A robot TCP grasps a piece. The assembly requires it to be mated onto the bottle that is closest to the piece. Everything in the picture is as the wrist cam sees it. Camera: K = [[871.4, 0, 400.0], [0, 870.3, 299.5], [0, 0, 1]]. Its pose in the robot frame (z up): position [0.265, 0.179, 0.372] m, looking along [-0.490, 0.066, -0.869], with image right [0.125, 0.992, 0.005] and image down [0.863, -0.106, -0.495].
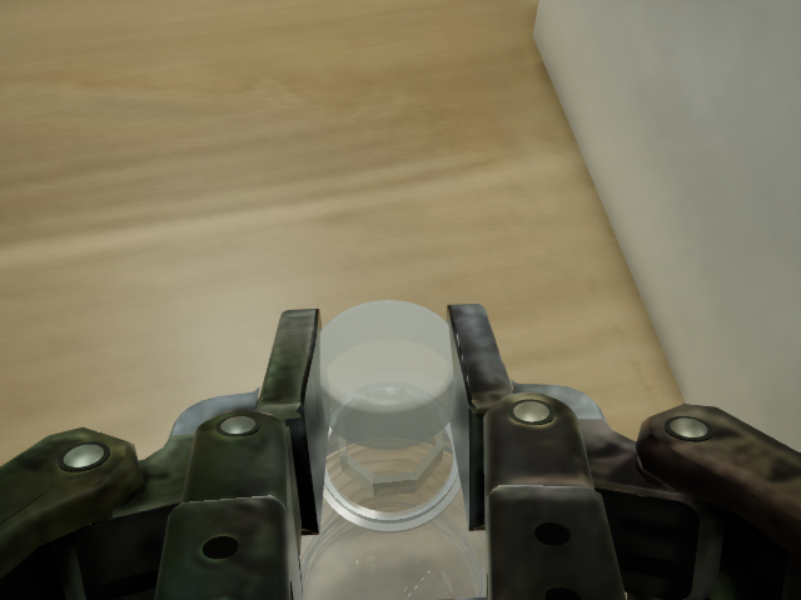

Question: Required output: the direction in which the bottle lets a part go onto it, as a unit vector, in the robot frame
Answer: [0.00, 0.00, -1.00]
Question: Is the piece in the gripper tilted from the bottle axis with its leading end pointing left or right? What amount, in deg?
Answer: right, 1°
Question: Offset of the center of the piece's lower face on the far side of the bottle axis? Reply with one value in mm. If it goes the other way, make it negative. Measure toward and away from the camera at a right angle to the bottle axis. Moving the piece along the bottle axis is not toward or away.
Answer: 4.7
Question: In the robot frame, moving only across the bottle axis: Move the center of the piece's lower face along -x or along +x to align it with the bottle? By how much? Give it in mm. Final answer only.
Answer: +x, 4.7 mm
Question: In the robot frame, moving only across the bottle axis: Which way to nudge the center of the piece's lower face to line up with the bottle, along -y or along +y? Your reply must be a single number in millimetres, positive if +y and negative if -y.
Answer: -0.4
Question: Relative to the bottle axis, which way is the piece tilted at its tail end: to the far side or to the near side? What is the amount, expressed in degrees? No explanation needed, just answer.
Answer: far side, 16°
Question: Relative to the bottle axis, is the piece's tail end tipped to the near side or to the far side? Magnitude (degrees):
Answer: far side, 16°
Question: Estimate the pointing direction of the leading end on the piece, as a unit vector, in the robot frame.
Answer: [0.28, 0.00, -0.96]
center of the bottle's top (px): (389, 431)
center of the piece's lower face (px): (388, 391)
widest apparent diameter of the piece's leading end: 143 px
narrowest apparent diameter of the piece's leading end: 110 px
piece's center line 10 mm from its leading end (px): (386, 353)
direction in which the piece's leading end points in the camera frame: [0.03, 0.72, 0.70]
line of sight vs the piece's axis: 40°
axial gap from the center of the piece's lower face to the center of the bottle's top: 7.4 mm
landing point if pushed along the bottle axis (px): (388, 407)
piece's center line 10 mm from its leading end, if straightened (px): (387, 366)
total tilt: 16°
